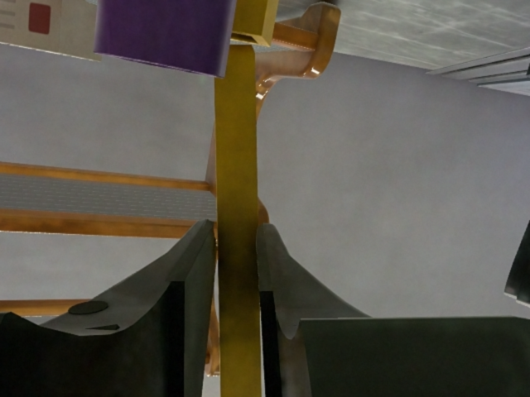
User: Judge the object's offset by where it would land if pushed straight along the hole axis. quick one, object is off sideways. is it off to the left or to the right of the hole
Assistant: to the right
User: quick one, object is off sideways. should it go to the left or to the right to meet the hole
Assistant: to the left
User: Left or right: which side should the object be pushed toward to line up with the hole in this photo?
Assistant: left
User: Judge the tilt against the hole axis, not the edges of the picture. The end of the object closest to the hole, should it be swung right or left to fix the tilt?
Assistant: It should be swung right.
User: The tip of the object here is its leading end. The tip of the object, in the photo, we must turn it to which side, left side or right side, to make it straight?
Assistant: right
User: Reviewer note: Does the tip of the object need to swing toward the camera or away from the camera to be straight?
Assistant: The tip needs to swing 15° toward the camera.
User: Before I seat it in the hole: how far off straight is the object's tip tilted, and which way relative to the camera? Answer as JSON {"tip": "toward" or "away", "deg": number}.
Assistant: {"tip": "away", "deg": 15}
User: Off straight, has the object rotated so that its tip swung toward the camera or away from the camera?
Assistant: Away from the camera
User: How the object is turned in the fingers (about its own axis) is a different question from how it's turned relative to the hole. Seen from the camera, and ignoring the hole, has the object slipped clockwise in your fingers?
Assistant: Yes
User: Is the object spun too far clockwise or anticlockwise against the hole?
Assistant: clockwise
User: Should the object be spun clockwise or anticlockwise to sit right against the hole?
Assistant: anticlockwise
